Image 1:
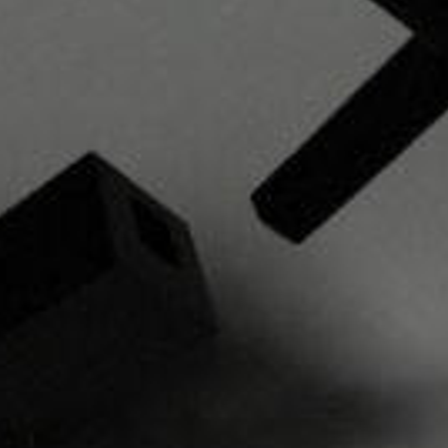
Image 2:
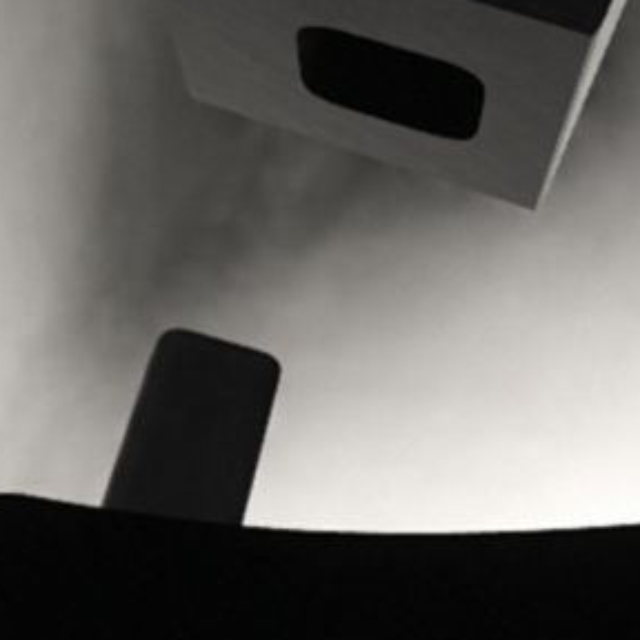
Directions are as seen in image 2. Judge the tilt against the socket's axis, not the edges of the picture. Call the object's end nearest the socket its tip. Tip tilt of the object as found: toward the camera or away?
As found, the tip is tilted 7.5° away from the camera.

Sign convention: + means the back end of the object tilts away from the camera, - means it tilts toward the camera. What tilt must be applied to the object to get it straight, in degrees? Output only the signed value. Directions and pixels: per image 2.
+7.5

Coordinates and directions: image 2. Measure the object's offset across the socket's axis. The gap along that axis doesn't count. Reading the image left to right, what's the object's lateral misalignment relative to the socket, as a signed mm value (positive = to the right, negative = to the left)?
-3 mm

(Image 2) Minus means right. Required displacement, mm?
-3 mm

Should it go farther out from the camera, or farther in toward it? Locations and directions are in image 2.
Farther in toward the camera, 9 mm.

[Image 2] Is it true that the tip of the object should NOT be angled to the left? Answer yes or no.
yes
